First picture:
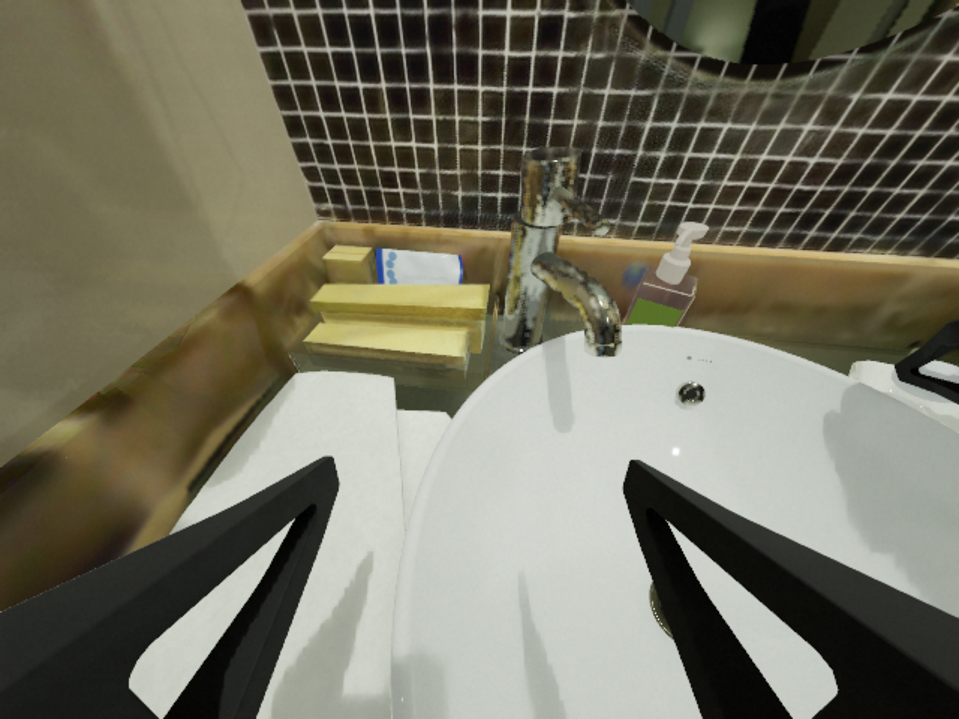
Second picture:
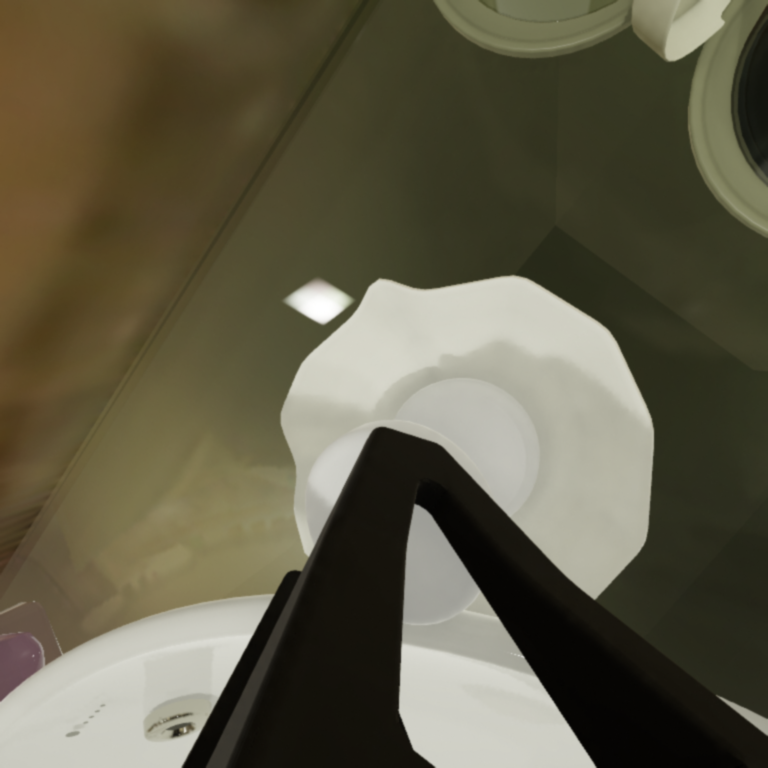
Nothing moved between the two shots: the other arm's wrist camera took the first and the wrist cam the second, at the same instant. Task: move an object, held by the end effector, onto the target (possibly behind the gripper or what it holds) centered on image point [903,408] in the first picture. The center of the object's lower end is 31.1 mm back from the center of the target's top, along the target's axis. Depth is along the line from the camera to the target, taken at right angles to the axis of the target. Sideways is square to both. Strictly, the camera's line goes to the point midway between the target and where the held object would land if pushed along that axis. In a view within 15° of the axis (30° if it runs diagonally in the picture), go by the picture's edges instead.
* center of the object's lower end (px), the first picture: (928, 385)
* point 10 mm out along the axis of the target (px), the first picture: (913, 401)
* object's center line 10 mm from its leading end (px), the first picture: (936, 377)
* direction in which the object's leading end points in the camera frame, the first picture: [0.26, 0.74, 0.63]
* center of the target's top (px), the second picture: (457, 457)
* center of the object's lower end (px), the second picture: (410, 508)
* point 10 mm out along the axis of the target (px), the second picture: (450, 465)
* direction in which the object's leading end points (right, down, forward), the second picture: [0.50, -0.23, 0.83]
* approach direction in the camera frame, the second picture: [0.31, -0.06, 0.95]
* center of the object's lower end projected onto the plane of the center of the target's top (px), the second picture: (439, 476)
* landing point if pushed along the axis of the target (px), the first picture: (893, 406)
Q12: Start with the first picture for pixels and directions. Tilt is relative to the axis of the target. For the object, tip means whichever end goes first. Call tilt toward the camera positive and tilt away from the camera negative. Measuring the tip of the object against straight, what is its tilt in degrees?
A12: -12°
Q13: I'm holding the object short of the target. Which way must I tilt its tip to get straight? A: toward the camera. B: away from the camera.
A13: A
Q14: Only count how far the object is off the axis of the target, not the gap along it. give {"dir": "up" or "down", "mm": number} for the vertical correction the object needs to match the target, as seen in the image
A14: {"dir": "down", "mm": 4.1}
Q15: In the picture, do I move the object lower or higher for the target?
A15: Move it lower in the picture.
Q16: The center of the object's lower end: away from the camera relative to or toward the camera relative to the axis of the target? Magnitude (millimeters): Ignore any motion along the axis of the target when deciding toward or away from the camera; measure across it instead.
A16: 6.5 mm toward
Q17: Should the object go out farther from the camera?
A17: Yes
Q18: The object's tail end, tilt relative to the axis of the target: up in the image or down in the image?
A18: up
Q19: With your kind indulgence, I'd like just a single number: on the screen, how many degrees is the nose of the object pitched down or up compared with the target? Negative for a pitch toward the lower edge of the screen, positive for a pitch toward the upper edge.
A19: -11°
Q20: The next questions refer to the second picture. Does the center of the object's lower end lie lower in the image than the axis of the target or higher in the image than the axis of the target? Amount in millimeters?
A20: 5.8 mm lower
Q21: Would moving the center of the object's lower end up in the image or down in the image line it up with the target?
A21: up
